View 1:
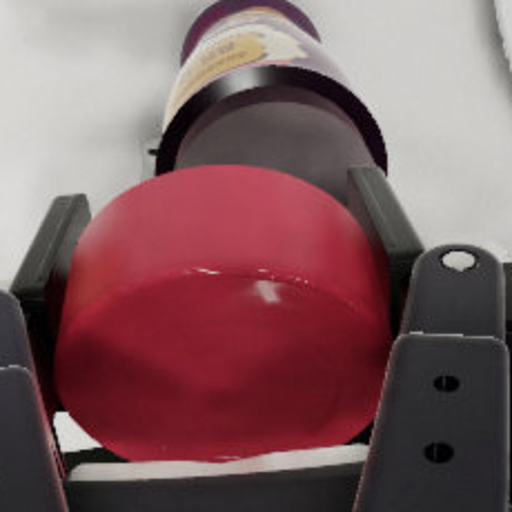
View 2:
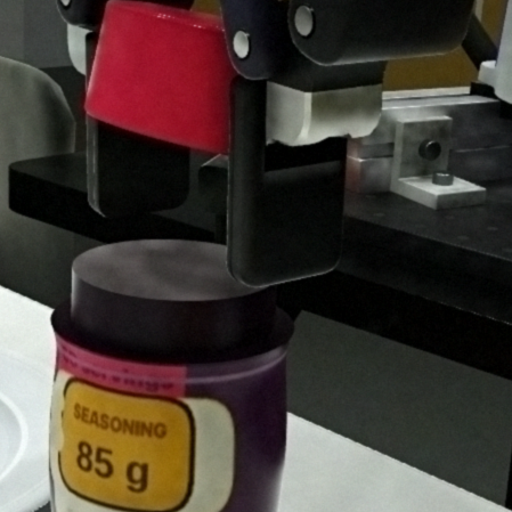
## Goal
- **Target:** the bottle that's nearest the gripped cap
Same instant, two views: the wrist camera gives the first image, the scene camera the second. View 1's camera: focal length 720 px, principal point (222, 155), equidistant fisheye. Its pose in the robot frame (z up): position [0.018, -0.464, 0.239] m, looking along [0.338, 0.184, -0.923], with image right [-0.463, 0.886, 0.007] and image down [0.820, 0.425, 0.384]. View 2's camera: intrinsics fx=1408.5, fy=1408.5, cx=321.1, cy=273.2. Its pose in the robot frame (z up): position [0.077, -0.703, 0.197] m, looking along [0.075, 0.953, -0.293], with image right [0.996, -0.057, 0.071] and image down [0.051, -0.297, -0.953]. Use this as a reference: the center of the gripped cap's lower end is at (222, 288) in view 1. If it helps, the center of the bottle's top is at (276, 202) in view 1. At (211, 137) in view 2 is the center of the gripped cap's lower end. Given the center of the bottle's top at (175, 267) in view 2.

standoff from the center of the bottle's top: 29.6 mm
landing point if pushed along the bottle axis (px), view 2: (204, 283)
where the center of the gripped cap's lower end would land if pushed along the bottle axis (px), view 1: (221, 207)
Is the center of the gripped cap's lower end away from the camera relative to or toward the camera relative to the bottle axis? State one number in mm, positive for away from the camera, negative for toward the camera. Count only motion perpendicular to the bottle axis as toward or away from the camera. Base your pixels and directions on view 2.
-9.4
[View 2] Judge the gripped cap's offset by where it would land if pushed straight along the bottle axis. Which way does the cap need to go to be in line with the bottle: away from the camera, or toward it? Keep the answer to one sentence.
It needs to go away from the camera.
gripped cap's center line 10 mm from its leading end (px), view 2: (222, 86)
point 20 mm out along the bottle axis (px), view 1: (285, 253)
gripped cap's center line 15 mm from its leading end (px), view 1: (224, 358)
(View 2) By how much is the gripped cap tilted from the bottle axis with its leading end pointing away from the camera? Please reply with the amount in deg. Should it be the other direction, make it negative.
-6
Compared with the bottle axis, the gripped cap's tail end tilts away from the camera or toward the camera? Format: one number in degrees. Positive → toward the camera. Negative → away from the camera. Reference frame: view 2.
-6
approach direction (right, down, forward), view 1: [-0.01, -0.38, 0.92]
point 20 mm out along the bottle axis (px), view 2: (179, 173)
